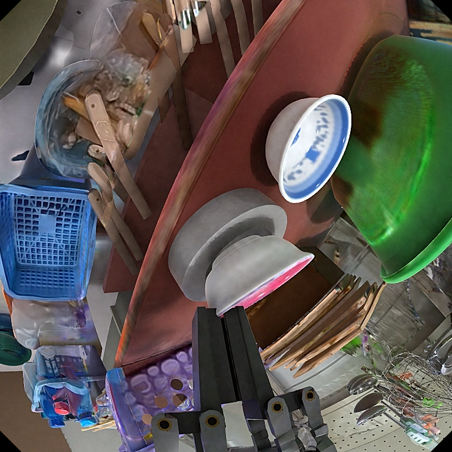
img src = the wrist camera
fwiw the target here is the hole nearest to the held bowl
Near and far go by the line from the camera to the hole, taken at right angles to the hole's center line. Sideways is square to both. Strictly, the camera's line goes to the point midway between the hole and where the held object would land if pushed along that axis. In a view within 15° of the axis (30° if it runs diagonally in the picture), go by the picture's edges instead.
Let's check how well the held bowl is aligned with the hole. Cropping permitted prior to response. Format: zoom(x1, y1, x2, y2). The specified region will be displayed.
zoom(130, 100, 350, 320)
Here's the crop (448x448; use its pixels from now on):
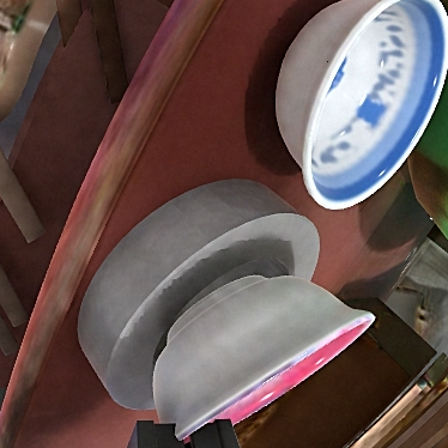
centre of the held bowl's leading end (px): (217, 311)
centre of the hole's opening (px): (225, 325)
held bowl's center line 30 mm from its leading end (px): (263, 380)
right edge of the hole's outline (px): (287, 268)
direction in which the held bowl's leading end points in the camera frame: [-0.50, -0.75, 0.42]
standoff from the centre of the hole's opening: 7 mm
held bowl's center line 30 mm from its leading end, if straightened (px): (271, 371)
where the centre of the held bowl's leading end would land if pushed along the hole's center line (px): (205, 298)
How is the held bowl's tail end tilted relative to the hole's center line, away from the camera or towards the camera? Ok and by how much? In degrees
away, 9°
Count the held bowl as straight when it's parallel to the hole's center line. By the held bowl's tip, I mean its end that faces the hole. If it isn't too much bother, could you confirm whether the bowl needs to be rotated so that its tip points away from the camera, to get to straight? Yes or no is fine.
Yes
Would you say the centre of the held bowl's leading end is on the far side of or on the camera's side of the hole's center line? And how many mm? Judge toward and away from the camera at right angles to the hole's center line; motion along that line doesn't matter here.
camera's side, 31 mm
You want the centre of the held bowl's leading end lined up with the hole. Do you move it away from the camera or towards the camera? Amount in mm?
away, 31 mm
